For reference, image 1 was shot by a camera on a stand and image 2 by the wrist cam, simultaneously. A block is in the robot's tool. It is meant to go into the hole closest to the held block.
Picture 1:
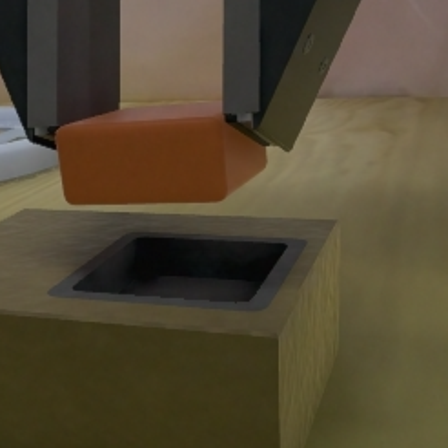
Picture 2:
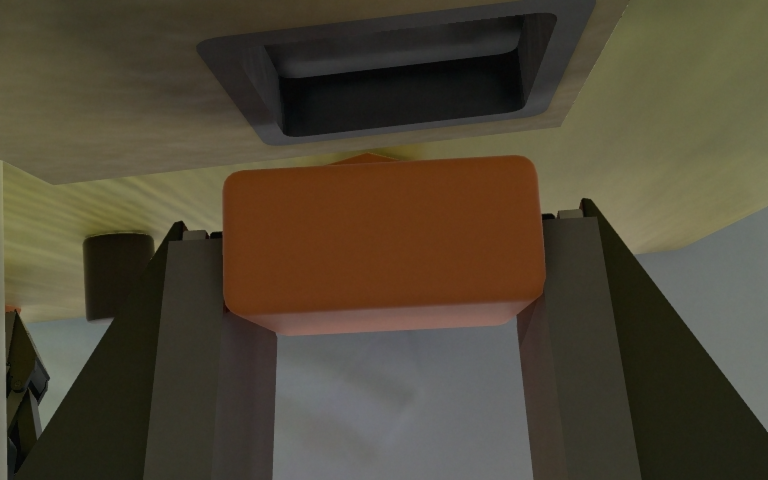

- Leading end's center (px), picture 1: (171, 188)
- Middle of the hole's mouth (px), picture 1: (185, 265)
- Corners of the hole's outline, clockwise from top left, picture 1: (67, 290), (137, 236), (290, 243), (249, 303)
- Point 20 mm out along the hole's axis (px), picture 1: (179, 161)
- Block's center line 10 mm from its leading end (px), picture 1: (166, 135)
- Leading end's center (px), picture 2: (383, 194)
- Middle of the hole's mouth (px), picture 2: (400, 85)
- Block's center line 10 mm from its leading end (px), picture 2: (387, 281)
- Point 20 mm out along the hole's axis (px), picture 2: (418, 247)
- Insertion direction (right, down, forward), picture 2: [-0.10, -0.98, 0.16]
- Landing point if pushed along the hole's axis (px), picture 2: (371, 77)
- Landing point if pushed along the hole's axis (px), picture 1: (175, 258)

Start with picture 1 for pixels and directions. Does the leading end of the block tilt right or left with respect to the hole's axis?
Right

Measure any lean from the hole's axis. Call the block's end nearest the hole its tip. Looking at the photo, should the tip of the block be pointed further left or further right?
It should be pointed further left.

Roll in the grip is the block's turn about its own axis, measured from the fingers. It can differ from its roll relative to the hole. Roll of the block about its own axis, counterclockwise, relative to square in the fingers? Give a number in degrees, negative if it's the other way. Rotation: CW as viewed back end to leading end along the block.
-1

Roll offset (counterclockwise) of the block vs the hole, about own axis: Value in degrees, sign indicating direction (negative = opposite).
-1

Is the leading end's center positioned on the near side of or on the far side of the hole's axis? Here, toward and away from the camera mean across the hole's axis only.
Far side

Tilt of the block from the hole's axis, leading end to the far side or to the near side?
Near side

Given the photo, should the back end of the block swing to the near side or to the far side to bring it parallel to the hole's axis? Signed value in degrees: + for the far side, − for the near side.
-3

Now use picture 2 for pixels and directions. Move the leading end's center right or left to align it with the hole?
Right

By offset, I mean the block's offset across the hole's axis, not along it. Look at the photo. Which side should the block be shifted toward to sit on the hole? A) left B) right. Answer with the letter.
B

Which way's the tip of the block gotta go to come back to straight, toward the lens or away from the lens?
Toward
